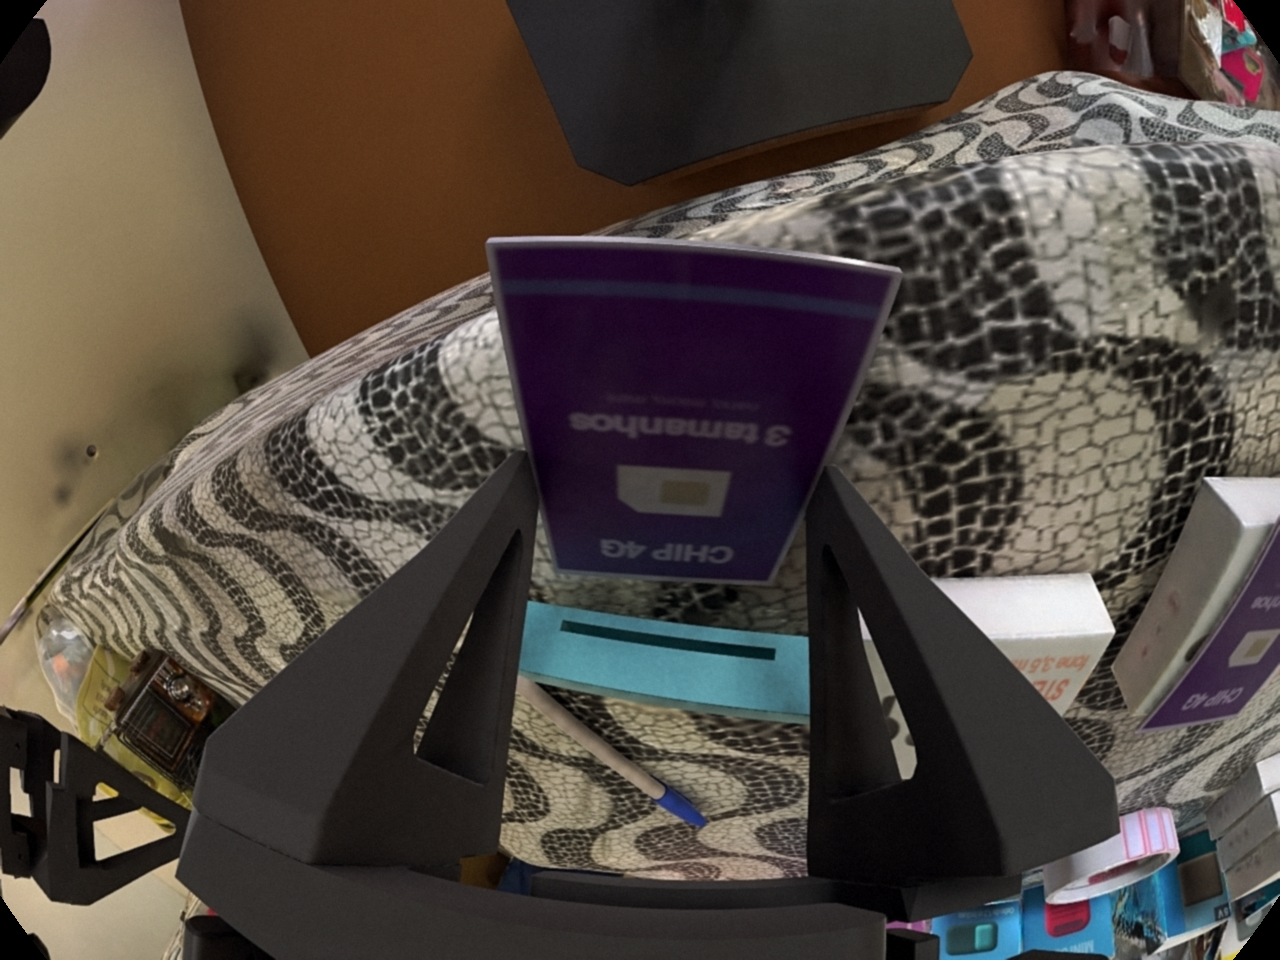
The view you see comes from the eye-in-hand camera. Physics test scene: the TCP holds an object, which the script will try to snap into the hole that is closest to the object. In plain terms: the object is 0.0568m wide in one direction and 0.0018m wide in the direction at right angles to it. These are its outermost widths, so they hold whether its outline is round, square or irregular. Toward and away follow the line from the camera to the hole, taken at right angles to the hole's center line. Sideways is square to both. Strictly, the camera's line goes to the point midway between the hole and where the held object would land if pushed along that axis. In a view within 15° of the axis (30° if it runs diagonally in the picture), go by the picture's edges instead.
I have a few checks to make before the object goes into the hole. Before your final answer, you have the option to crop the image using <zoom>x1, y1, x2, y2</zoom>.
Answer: <zoom>250, 190, 940, 880</zoom>
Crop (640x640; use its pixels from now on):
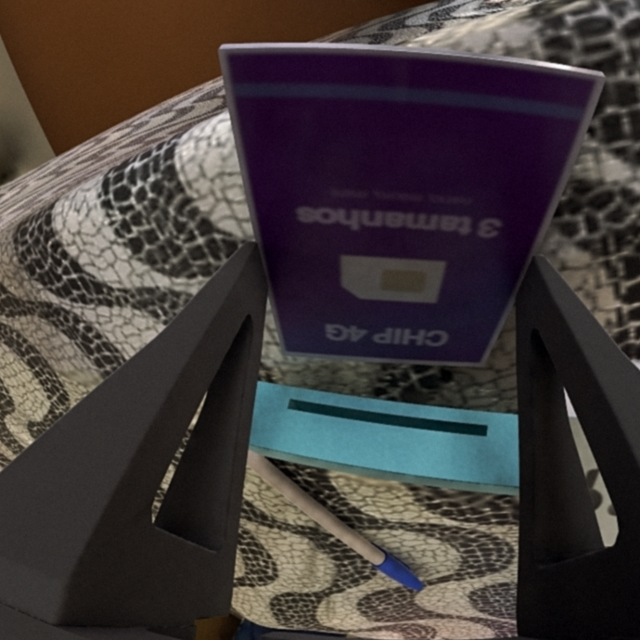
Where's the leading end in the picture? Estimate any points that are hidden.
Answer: [383, 359]
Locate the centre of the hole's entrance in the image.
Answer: [383, 418]
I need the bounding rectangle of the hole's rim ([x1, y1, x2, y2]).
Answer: [287, 398, 487, 436]
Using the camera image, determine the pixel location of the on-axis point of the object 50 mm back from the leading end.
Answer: [397, 242]
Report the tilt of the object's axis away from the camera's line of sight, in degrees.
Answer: 27°
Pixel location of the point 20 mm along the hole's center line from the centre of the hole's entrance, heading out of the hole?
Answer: [371, 399]
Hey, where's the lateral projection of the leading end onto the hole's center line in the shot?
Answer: [380, 413]
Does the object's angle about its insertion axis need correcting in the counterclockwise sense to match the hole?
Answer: No.
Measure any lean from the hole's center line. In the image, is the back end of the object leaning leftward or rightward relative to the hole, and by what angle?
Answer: Rightward, 14°
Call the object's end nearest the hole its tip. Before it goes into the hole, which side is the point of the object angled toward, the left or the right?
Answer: It's angled toward the left.
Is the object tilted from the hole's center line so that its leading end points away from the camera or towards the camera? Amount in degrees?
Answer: towards, 1°
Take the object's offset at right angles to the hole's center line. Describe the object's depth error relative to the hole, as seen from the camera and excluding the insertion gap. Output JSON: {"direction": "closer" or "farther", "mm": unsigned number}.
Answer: {"direction": "farther", "mm": 13.6}
